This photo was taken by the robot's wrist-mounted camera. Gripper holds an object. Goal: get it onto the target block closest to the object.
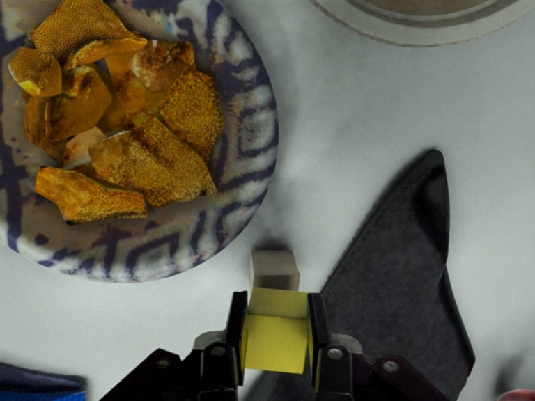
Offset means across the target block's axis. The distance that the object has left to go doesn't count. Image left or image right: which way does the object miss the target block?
Image left
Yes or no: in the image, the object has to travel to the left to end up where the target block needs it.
No
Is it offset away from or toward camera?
Away
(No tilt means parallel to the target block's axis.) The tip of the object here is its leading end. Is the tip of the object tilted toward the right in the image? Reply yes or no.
yes
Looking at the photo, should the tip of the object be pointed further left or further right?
It should be pointed further left.
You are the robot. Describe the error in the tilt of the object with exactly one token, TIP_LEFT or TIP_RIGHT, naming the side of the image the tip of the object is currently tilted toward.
TIP_RIGHT
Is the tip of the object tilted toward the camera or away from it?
away
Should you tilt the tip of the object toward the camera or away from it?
toward
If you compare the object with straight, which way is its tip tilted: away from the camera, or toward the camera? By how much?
Away from the camera, 11 degrees
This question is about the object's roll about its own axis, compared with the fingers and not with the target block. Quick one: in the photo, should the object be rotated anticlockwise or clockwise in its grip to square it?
It should be rotated anticlockwise in its grip.
